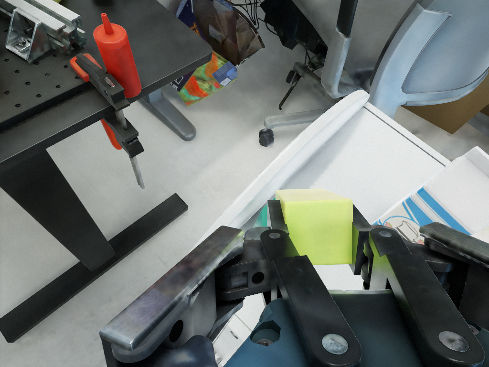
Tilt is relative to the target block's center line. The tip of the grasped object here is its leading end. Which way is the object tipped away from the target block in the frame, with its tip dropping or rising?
rising

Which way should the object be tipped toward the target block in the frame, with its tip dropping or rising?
dropping

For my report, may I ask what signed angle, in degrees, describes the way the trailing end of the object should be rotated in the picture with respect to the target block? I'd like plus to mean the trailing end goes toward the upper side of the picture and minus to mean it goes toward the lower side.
+32°

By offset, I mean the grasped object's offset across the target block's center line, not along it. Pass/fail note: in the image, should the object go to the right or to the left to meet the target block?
To the left

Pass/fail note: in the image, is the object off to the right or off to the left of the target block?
Off to the right

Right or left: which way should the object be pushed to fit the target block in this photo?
It should be pushed to the left.

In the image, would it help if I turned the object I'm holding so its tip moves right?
No

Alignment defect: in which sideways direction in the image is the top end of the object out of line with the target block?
Left

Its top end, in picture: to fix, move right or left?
right
